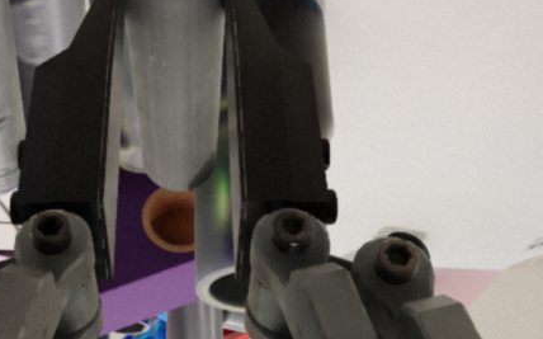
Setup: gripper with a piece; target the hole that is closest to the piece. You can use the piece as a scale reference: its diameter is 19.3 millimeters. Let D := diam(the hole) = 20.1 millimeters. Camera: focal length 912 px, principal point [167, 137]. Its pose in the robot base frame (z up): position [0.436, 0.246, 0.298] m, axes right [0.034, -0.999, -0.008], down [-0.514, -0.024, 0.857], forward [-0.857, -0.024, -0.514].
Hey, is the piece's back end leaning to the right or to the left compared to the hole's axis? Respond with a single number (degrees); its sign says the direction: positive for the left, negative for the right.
3
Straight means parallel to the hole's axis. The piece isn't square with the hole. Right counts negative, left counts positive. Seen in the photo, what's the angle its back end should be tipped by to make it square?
-3°
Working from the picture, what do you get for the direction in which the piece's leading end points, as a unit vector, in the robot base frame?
[-0.99, -0.06, -0.10]
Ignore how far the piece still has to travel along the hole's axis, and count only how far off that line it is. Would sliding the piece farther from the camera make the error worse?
No
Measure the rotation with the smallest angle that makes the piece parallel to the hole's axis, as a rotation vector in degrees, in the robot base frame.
[0, 6, -3]
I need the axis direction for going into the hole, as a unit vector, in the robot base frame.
[-1.00, 0.00, 0.00]
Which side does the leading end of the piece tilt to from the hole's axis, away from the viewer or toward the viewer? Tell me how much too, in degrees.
6 degrees away
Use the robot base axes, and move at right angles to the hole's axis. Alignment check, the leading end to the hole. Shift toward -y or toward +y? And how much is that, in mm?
2.9 mm -y
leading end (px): [179, 157]
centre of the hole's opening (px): [180, 217]
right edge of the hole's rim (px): [211, 220]
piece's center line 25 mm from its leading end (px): [178, 114]
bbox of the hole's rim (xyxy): [149, 189, 211, 245]
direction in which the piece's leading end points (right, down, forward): [0.02, 0.43, 0.90]
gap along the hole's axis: 59.8 mm
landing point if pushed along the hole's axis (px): [170, 251]
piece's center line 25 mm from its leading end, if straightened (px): [183, 105]
